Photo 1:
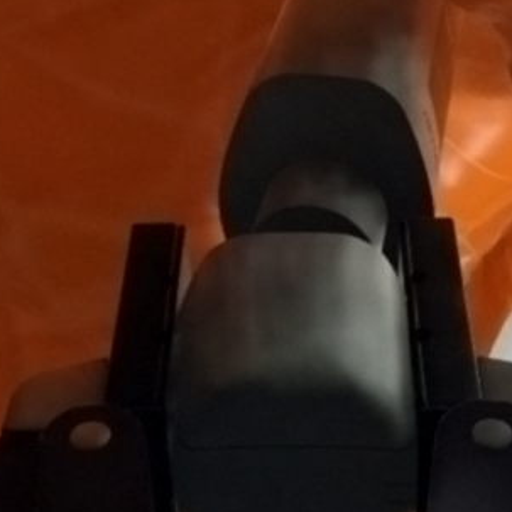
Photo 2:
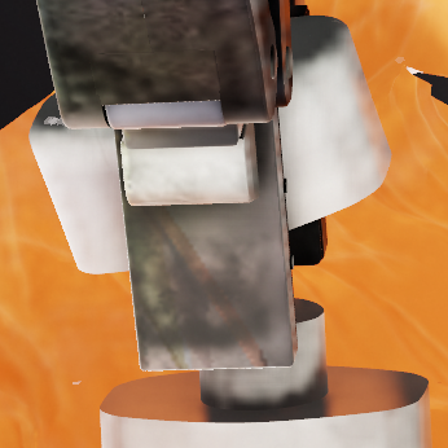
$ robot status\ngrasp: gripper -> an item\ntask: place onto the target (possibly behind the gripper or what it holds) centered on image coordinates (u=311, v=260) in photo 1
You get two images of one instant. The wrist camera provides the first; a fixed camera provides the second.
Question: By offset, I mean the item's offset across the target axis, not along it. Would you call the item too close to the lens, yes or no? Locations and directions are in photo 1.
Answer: No

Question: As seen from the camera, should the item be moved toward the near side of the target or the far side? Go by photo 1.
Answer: near

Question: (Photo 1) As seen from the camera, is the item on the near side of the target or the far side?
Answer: far

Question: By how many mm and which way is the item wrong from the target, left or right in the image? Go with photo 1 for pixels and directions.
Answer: 0.8 mm right

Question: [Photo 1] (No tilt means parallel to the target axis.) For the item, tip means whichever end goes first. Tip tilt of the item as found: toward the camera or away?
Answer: As found, the tip is tilted 12.3° toward the camera.

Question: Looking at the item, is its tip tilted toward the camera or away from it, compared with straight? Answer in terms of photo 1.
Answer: toward

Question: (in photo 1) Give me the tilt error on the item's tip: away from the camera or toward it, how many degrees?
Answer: Toward the camera, 12.3°

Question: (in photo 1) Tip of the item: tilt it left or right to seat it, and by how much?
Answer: Right by 12.5°
